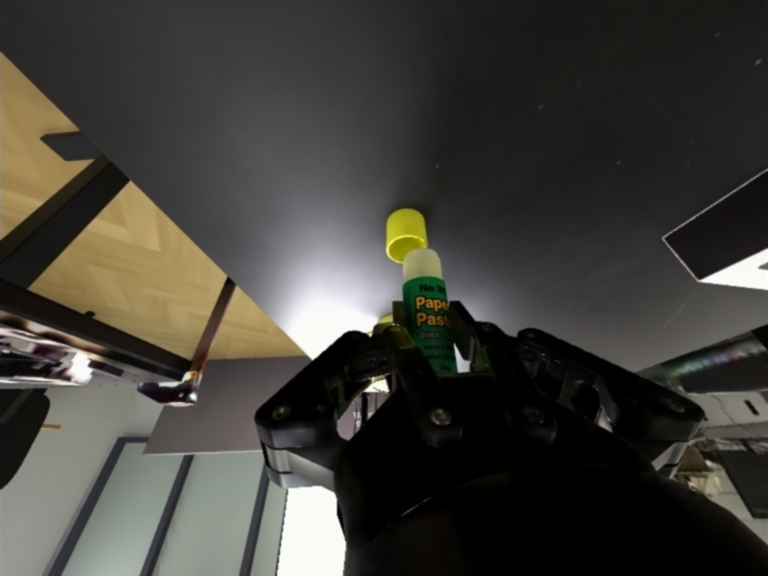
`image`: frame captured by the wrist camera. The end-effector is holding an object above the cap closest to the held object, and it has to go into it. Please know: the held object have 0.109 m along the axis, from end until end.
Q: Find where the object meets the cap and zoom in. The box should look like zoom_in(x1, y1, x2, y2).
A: zoom_in(310, 140, 520, 350)
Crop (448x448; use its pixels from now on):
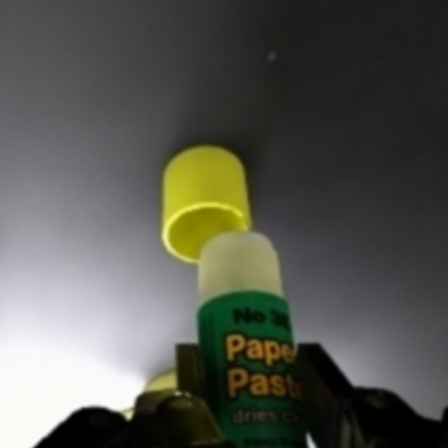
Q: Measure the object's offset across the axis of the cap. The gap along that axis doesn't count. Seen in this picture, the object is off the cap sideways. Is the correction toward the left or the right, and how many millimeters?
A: Toward the left, 9.5 mm
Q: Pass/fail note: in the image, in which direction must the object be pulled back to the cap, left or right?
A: Left
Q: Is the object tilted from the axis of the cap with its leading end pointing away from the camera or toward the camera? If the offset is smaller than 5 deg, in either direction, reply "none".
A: Toward
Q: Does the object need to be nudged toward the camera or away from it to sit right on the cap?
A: Toward it
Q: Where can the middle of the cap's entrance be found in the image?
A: (207, 235)
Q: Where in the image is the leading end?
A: (236, 250)
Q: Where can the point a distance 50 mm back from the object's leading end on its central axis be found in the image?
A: (249, 386)
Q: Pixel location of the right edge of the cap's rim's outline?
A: (247, 231)
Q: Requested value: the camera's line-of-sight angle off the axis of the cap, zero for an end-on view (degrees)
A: 48.1 deg
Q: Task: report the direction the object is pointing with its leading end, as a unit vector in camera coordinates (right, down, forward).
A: [-0.02, -0.89, 0.45]
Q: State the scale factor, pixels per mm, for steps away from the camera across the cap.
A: 2.0
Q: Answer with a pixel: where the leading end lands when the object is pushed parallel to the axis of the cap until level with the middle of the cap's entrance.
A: (235, 243)
